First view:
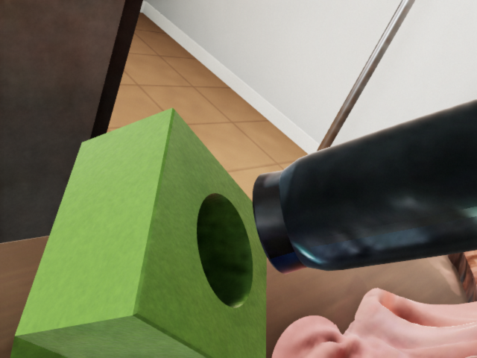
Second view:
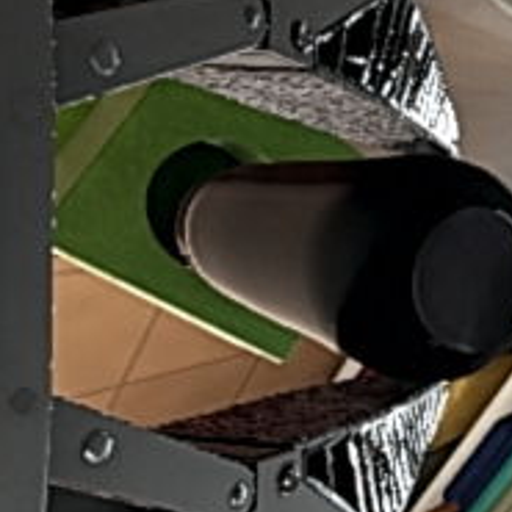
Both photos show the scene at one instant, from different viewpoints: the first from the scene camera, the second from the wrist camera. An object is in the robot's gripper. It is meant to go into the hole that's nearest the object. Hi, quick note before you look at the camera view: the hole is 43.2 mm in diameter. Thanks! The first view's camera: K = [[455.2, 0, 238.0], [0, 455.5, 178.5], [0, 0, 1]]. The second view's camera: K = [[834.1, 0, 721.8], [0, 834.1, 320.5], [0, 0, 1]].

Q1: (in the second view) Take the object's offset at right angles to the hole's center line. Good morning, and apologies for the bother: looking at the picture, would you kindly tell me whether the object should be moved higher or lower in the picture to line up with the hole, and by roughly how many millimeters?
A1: Higher, by 5.4 mm

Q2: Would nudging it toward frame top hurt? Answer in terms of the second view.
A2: No

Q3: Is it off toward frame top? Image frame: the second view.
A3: No

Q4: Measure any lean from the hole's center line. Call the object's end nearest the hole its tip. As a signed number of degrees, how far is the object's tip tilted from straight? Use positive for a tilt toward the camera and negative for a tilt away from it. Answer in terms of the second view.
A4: -2°
